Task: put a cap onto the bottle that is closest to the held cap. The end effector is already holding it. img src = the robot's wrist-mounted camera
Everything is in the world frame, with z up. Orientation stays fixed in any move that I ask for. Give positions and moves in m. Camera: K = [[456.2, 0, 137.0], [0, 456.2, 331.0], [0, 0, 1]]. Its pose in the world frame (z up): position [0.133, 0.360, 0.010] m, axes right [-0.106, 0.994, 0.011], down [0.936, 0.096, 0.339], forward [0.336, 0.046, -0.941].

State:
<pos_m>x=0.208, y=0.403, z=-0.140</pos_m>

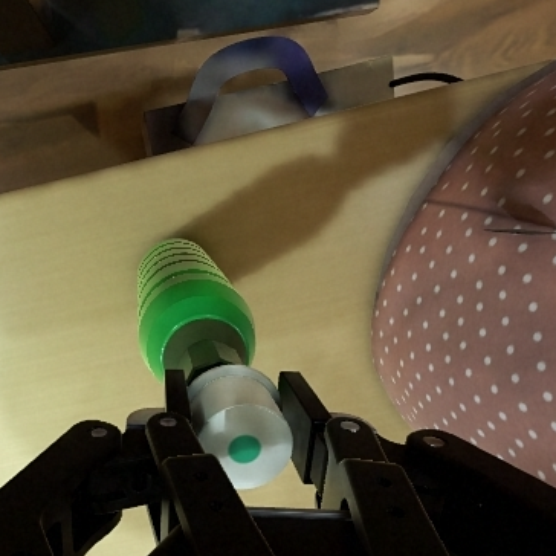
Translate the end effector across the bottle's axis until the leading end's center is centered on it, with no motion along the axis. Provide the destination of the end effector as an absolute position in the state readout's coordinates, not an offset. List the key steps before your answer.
Now at x=0.208, y=0.403, z=-0.140
Move by x=0.004, y=0.000, z=0.000
x: 0.208 + 0.004 = 0.212
y: 0.403 + 0.000 = 0.403
z: -0.140 + 0.000 = -0.140
=> x=0.212, y=0.403, z=-0.140
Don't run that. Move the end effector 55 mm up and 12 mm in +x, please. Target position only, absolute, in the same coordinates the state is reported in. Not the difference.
x=0.220, y=0.403, z=-0.085
